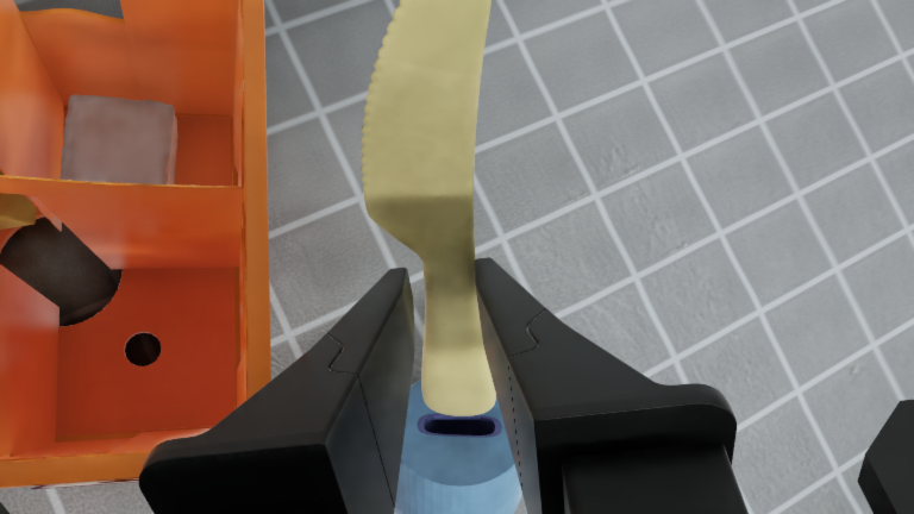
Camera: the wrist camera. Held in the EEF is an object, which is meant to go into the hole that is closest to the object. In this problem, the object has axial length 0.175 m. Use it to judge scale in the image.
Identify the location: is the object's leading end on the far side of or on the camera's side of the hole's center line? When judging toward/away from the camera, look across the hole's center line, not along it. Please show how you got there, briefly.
Leading end at (461, 411), hole at (459, 425)
Gap along the axis ≈ 13.8 mm
Pushed straight in, it lands at (460, 437)
Its miss has a component of 12.0 px towards the camera
Scale that way ≈ 2.55 px/mm
Offset = 12.0 / 2.55 = 4.7 mm
Answer: Camera's side

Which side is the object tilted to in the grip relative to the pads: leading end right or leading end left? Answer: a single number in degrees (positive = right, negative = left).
-3

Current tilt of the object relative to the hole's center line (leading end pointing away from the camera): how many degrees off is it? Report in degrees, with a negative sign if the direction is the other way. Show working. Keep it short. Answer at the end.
Leading end at (461, 411)
50 mm back along its center line: (453, 342)
If it were straight, that would be at (464, 303)
The difference has a component of 34.8 px towards the camera
At about 2.76 px/mm, that's 34.8 / 2.76 = 12.6 mm
Its back end leans asin(12.6 / 50) = 15° that way, so its leading end points away from the camera
Answer: 15

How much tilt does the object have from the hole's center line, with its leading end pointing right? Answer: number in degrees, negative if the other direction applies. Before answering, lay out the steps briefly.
Leading end at (461, 411)
50 mm back along its center line: (453, 342)
If it were straight, that would be at (464, 303)
The difference has a component of 9.5 px left
At about 3.7 px/mm, that's 9.5 / 3.7 = 2.6 mm
Its back end leans asin(2.6 / 50) = 3° that way, so its leading end points right
Answer: 3
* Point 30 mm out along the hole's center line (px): (461, 367)
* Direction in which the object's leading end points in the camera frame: [0.04, 0.53, 0.85]
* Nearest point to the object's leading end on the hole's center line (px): (460, 399)
